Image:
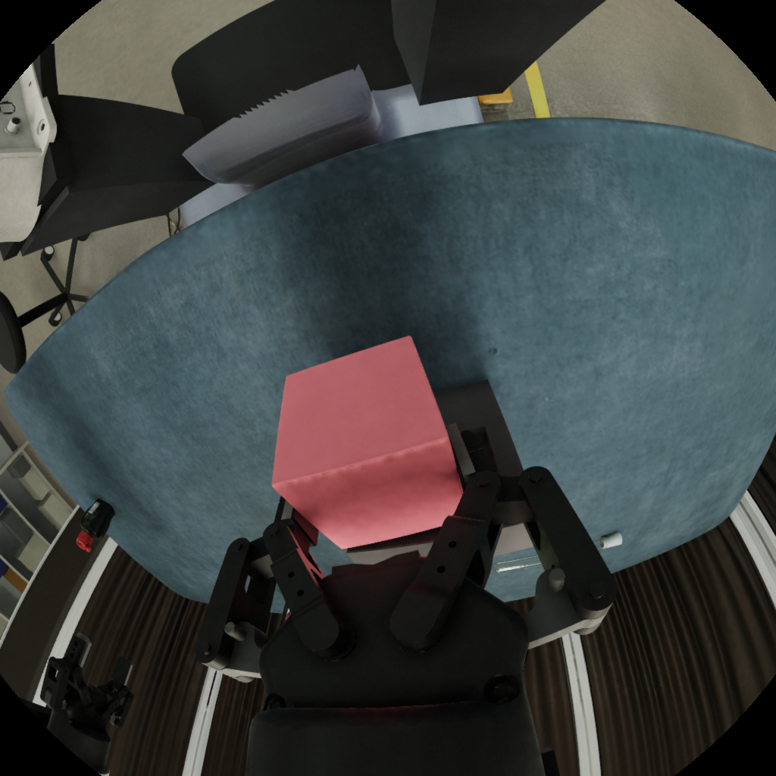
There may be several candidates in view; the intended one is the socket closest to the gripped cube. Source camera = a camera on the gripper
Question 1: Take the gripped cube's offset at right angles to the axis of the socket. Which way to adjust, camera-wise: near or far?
Far.
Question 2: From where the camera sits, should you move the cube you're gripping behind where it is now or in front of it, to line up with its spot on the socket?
Behind
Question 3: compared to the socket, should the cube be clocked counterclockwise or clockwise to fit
clockwise
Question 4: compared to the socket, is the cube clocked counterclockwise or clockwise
counterclockwise
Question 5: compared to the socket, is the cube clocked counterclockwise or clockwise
counterclockwise
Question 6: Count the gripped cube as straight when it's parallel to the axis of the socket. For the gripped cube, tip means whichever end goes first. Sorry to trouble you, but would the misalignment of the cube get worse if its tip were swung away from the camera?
Yes
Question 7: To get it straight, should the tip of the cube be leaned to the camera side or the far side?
Lean it 11° to the camera side.
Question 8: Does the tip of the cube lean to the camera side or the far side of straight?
It leans to the far side, by 11°.
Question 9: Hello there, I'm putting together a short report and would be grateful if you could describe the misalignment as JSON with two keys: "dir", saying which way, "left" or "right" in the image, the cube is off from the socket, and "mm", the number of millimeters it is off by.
{"dir": "left", "mm": 26.6}
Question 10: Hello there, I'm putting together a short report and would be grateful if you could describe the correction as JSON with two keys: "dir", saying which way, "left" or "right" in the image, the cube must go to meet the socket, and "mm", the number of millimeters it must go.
{"dir": "right", "mm": 26.6}
